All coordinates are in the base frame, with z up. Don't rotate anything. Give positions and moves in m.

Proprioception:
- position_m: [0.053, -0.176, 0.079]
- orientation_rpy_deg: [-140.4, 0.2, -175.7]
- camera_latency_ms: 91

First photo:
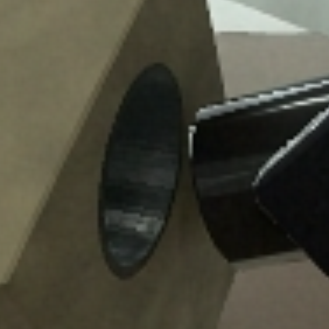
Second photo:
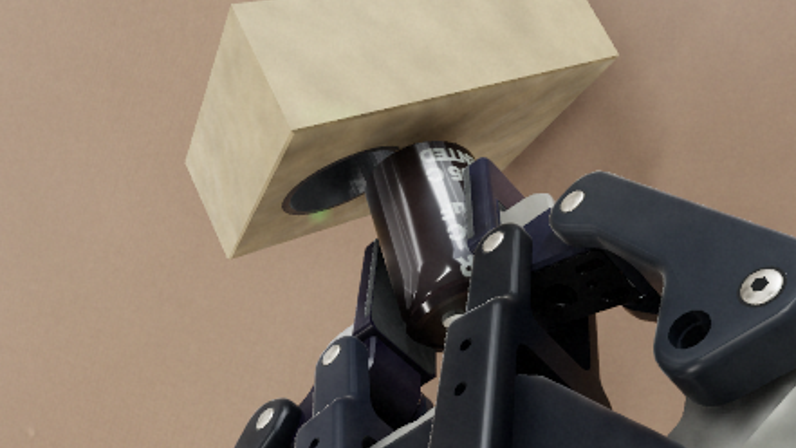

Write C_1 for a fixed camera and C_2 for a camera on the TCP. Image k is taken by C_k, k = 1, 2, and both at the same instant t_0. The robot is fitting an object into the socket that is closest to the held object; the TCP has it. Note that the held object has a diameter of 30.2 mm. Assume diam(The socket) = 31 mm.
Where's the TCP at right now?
[0.053, -0.176, 0.079]

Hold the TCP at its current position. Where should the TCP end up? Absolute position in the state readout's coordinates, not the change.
[0.053, -0.176, 0.079]
